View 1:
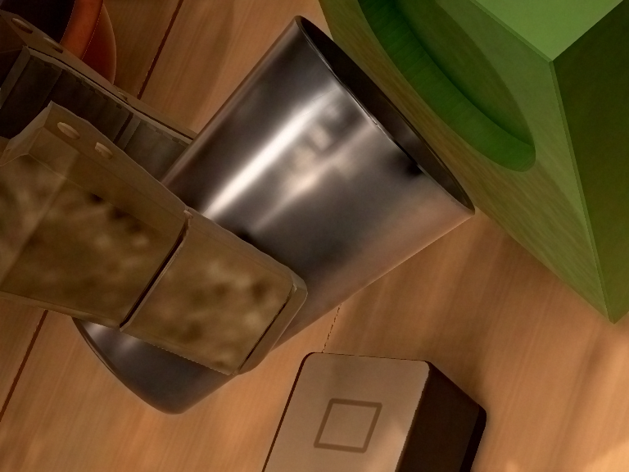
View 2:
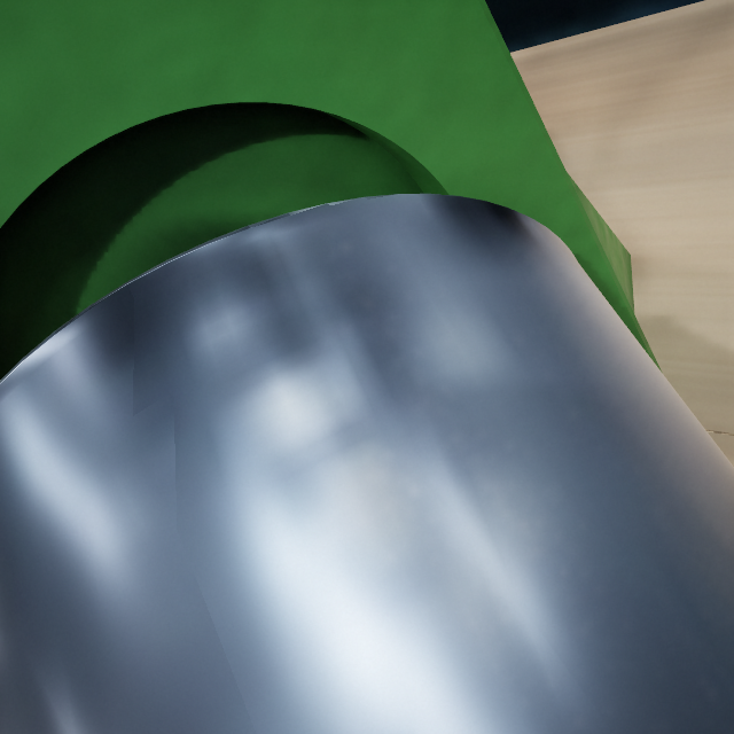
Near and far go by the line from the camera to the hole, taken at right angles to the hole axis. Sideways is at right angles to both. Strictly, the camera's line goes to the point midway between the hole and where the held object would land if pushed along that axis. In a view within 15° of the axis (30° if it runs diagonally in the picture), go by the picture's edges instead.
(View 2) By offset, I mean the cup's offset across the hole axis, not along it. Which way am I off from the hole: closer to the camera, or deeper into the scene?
Deeper into the scene.
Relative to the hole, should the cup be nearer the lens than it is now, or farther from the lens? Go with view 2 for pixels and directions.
Nearer
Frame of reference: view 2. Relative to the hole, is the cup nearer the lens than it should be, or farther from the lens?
Farther
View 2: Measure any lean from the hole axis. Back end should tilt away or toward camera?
toward
